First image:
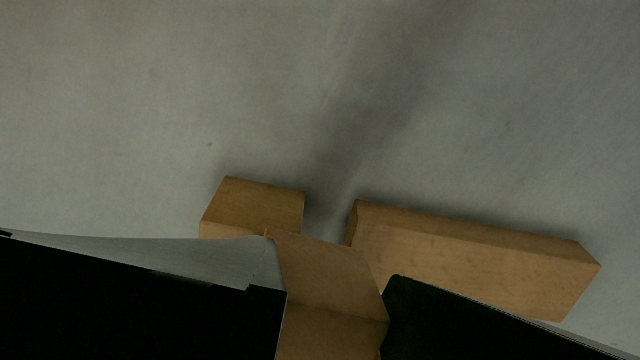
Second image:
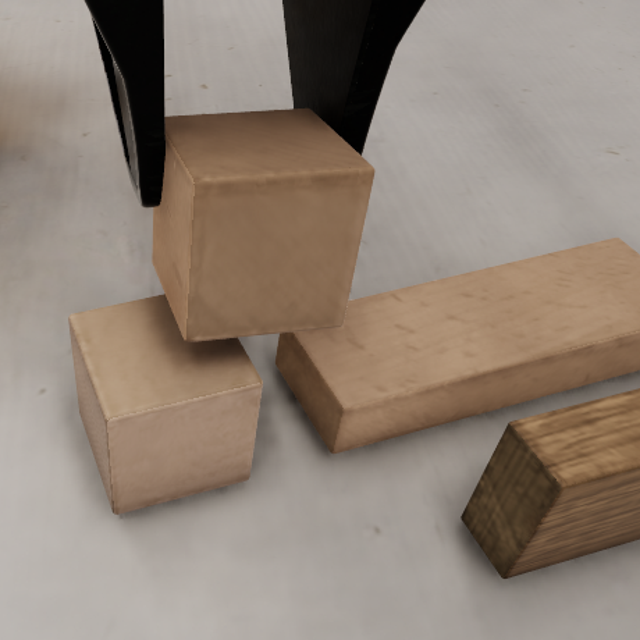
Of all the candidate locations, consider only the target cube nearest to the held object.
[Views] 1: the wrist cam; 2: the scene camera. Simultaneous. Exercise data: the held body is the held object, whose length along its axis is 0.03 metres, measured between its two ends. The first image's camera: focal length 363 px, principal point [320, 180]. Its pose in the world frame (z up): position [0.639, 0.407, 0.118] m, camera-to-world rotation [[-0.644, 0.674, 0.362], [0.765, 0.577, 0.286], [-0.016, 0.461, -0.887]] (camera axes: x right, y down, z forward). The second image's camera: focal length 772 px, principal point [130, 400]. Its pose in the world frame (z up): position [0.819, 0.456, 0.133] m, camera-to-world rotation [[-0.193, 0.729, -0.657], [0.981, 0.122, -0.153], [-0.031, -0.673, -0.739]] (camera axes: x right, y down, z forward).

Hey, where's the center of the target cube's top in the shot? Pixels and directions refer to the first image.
[244, 268]

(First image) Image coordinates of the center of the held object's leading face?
[301, 280]

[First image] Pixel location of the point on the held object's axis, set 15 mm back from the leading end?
[303, 315]

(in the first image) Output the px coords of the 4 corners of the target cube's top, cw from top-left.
[198, 220], [301, 239], [283, 310], [192, 295]

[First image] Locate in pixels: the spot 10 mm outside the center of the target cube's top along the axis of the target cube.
[237, 292]

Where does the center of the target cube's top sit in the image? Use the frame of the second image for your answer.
[161, 345]

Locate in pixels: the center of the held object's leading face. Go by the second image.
[241, 294]

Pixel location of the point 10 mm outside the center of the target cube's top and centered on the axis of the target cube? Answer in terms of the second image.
[160, 305]

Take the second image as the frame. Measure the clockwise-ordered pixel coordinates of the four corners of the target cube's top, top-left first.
[65, 312], [208, 281], [266, 381], [104, 420]

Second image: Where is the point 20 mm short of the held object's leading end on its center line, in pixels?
[252, 196]

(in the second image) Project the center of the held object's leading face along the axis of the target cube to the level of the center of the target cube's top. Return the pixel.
[240, 312]

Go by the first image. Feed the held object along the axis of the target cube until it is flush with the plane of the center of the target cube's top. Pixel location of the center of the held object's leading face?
[302, 269]

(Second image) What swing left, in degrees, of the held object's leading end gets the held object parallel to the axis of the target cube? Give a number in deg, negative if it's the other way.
-1

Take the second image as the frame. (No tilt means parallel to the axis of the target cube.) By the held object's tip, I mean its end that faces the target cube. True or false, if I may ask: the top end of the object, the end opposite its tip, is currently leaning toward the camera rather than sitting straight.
False

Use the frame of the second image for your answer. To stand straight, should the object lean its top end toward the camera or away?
toward

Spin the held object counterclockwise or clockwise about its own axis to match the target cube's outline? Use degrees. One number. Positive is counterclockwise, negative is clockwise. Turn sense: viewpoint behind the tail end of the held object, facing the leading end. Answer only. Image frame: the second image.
6

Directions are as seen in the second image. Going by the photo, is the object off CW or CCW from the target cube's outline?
It's off 6° CW.

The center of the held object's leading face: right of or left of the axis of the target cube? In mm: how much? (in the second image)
15 mm right

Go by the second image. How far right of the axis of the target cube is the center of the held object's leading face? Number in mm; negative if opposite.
15

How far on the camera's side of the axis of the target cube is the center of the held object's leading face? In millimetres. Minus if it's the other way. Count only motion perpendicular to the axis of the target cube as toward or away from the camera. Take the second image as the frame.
-10

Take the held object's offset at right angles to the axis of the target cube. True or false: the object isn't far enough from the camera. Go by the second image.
False

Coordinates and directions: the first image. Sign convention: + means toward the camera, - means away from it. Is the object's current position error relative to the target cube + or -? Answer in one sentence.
The error is +.
